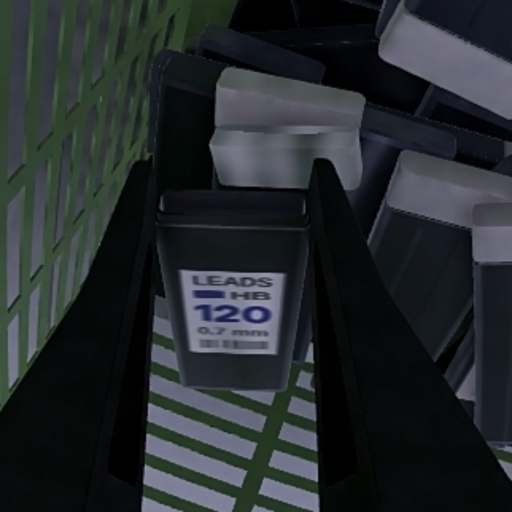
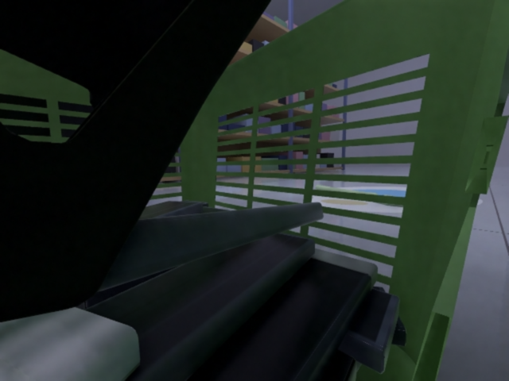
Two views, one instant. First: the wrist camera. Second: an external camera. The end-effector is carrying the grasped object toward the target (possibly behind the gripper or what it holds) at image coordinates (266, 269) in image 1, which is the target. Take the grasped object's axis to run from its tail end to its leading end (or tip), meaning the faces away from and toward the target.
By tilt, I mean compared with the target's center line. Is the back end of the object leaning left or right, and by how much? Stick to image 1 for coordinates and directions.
Right, 14.2°

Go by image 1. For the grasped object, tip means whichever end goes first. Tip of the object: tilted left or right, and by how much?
Left by 14.2°

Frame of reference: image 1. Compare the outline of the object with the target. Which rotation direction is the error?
Counterclockwise

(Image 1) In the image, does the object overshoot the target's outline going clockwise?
No.

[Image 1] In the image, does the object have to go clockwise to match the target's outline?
Yes.

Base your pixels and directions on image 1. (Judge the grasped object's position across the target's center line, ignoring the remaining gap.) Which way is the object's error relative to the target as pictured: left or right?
Left

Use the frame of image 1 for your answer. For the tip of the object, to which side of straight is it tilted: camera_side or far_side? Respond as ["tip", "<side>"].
["tip", "camera_side"]

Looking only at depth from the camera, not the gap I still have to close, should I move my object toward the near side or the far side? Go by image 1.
Toward the far side.

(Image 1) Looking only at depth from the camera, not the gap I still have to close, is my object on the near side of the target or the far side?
It's on the near side.
